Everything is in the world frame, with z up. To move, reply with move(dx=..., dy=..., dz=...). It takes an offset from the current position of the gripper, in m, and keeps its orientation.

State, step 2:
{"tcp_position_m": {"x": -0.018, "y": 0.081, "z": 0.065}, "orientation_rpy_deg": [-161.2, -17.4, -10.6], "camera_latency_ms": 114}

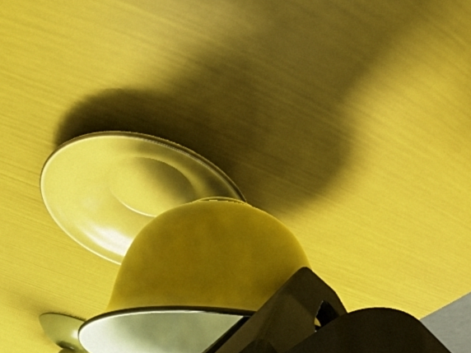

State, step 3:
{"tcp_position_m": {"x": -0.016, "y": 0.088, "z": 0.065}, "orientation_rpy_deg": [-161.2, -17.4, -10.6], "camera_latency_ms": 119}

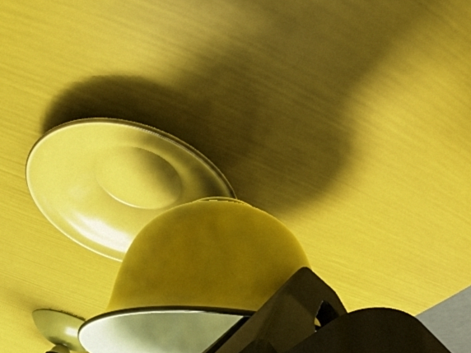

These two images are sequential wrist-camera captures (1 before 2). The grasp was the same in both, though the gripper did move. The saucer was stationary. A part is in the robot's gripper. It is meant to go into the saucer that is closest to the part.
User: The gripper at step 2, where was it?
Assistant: {"x": -0.018, "y": 0.081, "z": 0.065}
